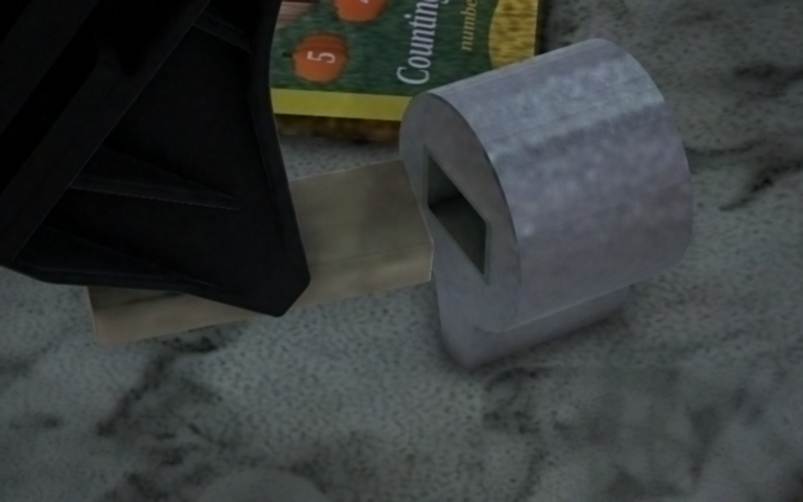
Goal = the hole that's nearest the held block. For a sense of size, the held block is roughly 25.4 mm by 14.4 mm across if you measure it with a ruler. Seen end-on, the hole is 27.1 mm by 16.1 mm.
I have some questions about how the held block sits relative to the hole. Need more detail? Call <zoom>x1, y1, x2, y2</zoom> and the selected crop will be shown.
<zoom>220, 20, 520, 320</zoom>
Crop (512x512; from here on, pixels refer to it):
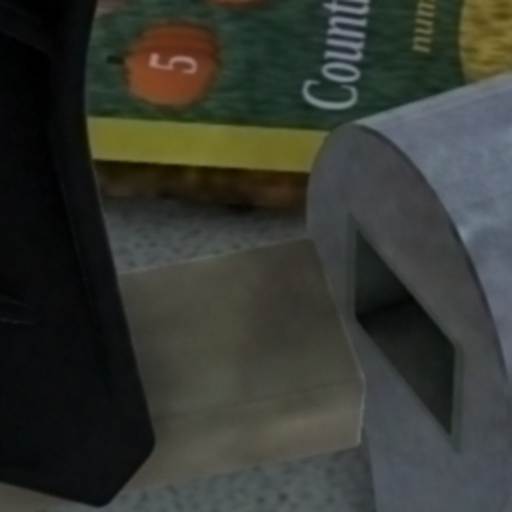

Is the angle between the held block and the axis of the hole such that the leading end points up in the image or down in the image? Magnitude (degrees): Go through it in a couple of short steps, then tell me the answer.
Leading end at (337, 340)
20 mm back along its center line: (190, 369)
If it were straight, that would be at (200, 387)
The difference has a component of 20.7 px up in the image
At about 7.69 px/mm, that's 20.7 / 7.69 = 2.7 mm
Its back end leans asin(2.7 / 20) = 8° that way, so its leading end points down in the image
Answer: 8 degrees down

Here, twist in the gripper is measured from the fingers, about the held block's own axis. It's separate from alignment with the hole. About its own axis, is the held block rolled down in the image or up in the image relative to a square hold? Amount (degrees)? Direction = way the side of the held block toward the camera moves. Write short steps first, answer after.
Across its leading end, its midline runs from (311, 268) to (364, 415)
Square in the fingers, that would run from (310, 281) to (365, 401)
So it's rolled about 12° down in the image
Answer: 12 degrees down

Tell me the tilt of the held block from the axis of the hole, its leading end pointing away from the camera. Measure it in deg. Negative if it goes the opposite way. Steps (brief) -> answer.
If it were straight, the held block would be seen about 69° from end-on
It's seen about 78° from end-on
Its back end leans 78 - 69 = 9° farther from the camera, so its leading end points closer to the camera
Answer: -9

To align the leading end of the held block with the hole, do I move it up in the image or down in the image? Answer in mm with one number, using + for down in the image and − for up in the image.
1.7

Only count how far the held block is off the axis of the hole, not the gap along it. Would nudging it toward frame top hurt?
Yes

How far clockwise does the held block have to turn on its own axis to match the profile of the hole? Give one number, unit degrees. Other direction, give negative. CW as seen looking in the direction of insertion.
-11

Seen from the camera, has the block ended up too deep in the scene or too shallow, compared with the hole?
Too shallow

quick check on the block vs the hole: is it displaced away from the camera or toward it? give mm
toward the camera, 1.1 mm
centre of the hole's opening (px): (403, 331)
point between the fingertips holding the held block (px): (105, 401)
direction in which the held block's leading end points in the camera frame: [0.96, -0.19, 0.20]
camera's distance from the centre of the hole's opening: 45.4 cm
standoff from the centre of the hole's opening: 9.7 mm
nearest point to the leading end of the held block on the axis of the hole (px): (338, 353)
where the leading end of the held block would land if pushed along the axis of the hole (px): (401, 318)
